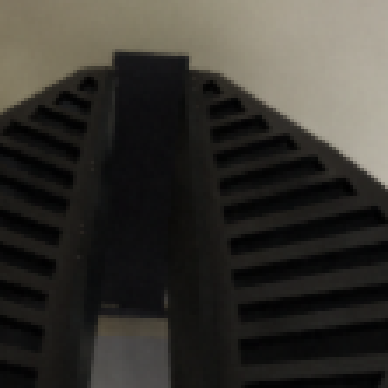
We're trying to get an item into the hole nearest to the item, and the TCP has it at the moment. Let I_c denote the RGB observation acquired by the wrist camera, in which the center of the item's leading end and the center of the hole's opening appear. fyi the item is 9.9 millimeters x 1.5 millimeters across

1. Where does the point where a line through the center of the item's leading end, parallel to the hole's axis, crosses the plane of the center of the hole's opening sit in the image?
(132, 313)
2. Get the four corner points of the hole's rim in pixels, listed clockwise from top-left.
(96, 306), (166, 309), (167, 318), (95, 314)
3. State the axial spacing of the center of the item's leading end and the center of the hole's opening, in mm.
1 mm
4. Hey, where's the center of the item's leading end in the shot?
(132, 306)
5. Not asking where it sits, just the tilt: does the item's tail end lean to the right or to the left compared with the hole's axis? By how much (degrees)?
0°
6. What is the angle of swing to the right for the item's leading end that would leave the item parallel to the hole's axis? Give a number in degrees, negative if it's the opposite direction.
0
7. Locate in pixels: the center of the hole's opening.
(131, 312)
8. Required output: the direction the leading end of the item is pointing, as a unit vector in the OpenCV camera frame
[-0.02, 0.90, 0.43]
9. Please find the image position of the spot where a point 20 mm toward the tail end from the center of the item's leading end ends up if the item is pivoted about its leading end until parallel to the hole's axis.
(140, 185)
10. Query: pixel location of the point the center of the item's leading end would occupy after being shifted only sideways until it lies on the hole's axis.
(131, 304)
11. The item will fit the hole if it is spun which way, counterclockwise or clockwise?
counterclockwise
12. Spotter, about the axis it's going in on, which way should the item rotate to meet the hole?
Counterclockwise
